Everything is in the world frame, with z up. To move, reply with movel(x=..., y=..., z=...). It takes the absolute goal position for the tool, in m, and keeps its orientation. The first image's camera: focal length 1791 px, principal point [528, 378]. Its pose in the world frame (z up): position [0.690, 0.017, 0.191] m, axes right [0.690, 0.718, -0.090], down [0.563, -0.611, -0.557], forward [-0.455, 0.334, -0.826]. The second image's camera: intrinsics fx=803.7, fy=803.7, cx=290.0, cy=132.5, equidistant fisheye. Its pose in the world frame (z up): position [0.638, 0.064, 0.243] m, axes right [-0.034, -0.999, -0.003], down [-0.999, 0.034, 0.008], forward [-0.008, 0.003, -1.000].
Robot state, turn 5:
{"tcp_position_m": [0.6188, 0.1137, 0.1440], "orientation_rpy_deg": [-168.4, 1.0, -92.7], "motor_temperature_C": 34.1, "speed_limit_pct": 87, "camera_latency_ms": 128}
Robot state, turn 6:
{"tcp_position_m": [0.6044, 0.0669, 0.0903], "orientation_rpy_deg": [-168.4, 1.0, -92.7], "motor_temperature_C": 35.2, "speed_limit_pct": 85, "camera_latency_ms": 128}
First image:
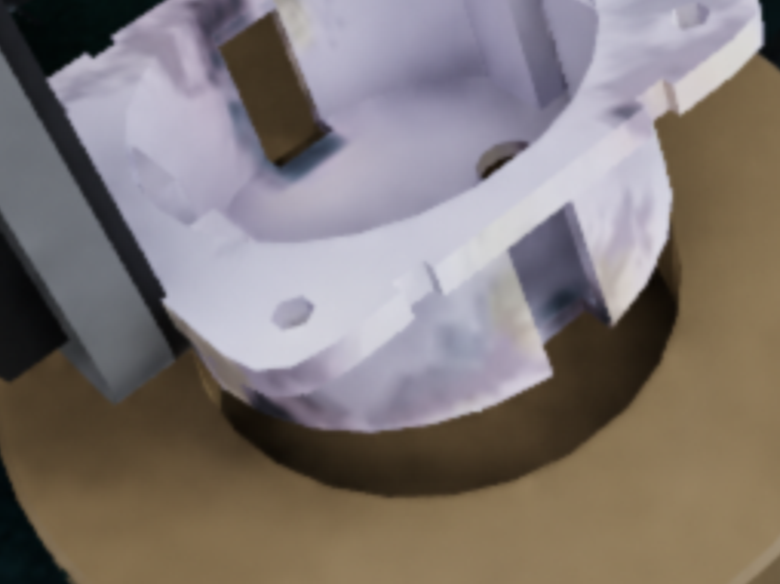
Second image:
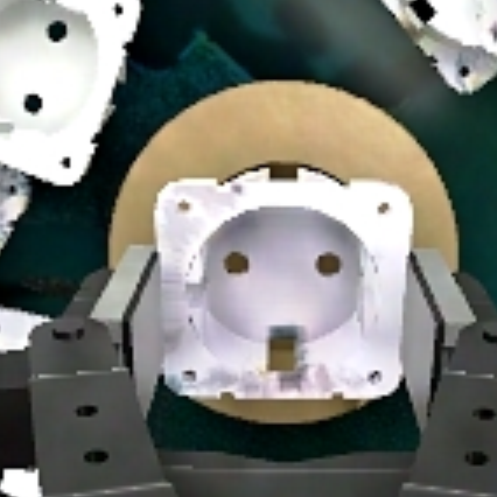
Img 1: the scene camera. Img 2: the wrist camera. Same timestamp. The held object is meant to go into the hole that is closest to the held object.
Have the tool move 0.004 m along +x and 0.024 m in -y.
movel(x=0.6084, y=0.0429, z=0.0903)
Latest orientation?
[-168.4, 1.0, -92.7]
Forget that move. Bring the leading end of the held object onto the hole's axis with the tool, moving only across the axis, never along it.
movel(x=0.6041, y=0.0669, z=0.0903)
